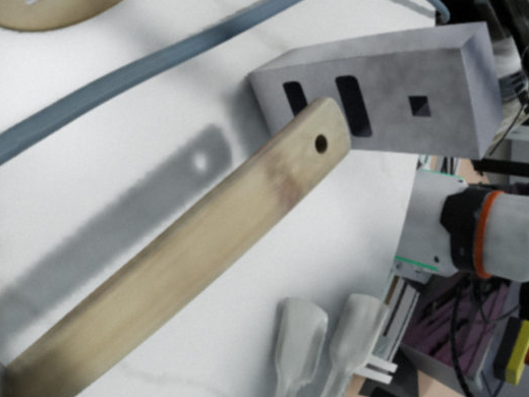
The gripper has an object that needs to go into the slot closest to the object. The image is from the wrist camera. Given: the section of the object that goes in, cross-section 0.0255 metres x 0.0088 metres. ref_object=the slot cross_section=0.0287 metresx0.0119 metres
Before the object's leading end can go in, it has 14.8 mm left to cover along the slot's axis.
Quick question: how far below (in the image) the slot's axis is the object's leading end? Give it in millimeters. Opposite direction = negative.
-0.2

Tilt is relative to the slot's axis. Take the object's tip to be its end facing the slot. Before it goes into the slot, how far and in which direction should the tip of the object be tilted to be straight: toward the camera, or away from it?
2.4° away from the camera

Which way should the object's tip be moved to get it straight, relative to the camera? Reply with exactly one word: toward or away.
away

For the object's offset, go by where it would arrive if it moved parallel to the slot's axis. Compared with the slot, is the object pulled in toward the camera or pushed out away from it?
Pulled in

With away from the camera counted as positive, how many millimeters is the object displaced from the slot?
-1.6 mm
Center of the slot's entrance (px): (354, 107)
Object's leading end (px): (338, 119)
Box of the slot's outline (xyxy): [333, 74, 373, 137]
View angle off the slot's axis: 40.4°
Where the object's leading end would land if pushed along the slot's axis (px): (356, 105)
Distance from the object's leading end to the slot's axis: 1.6 mm
